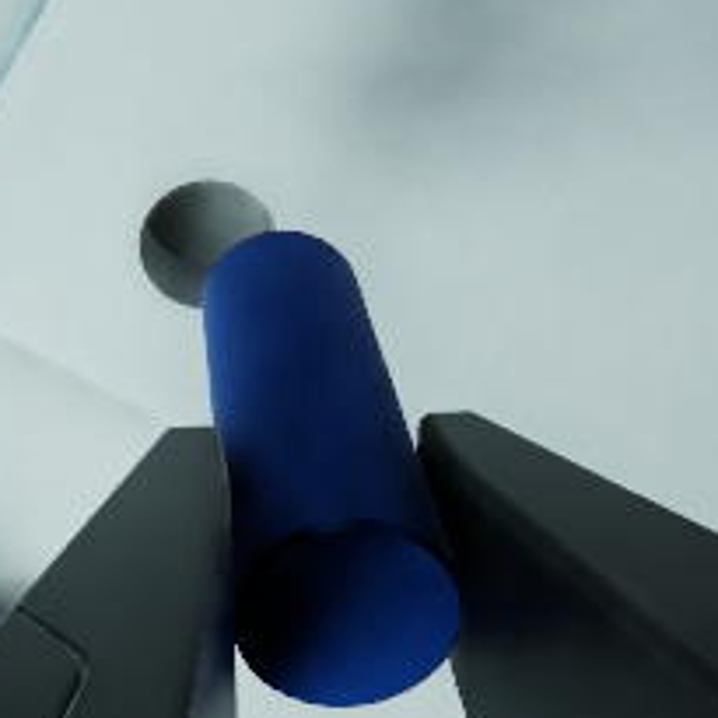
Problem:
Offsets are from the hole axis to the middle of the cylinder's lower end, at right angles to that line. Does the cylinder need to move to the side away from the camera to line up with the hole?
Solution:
Yes

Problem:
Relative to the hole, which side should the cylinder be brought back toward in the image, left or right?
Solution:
Left
